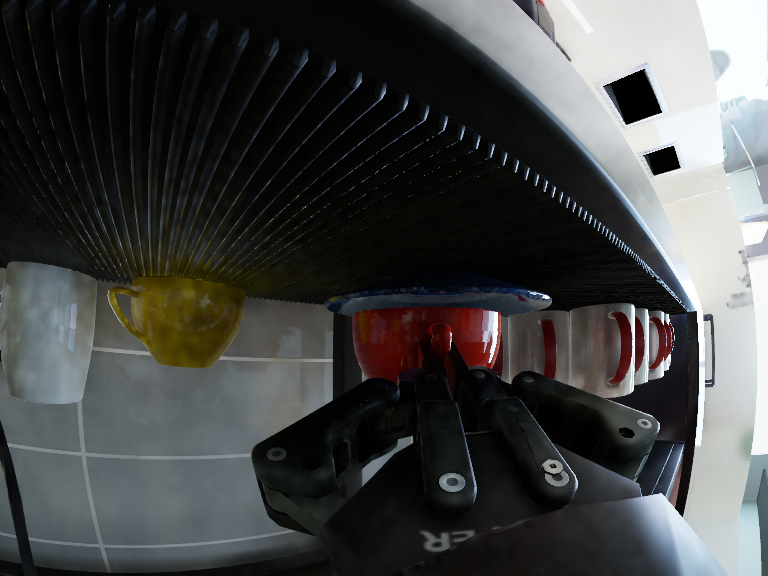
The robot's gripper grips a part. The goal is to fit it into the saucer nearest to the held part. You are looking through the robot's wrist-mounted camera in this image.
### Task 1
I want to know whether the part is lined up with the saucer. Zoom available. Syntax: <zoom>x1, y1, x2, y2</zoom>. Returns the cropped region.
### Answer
<zoom>230, 80, 650, 500</zoom>
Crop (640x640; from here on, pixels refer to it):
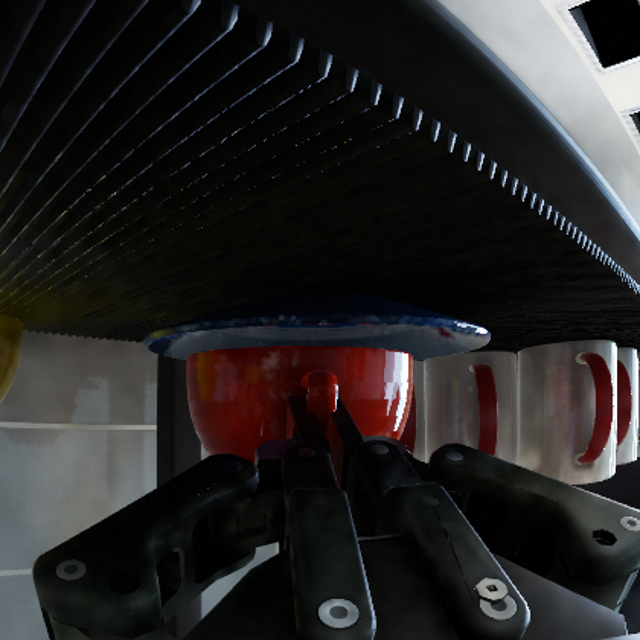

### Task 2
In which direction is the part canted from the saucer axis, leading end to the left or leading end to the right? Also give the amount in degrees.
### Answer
Right, 1°

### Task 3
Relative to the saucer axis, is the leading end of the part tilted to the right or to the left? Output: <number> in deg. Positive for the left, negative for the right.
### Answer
-1

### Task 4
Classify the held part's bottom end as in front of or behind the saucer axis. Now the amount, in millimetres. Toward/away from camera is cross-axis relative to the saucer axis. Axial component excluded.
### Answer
Unclear from this view: probably between 17 mm in front and 7 mm behind. A closer look or another angle would help.

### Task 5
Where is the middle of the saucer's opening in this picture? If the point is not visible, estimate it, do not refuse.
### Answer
(312, 348)

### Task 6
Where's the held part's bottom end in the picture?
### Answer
(299, 357)

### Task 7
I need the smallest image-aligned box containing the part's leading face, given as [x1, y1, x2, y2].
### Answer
[187, 344, 412, 366]

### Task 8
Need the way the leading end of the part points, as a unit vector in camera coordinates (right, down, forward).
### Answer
[0.01, -0.99, 0.17]

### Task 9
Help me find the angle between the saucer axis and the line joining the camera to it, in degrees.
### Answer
84°

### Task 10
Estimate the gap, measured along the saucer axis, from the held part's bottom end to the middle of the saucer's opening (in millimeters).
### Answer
3 mm

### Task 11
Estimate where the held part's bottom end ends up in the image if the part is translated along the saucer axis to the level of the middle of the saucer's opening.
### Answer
(299, 349)

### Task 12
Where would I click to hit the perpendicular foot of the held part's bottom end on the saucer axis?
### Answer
(312, 356)
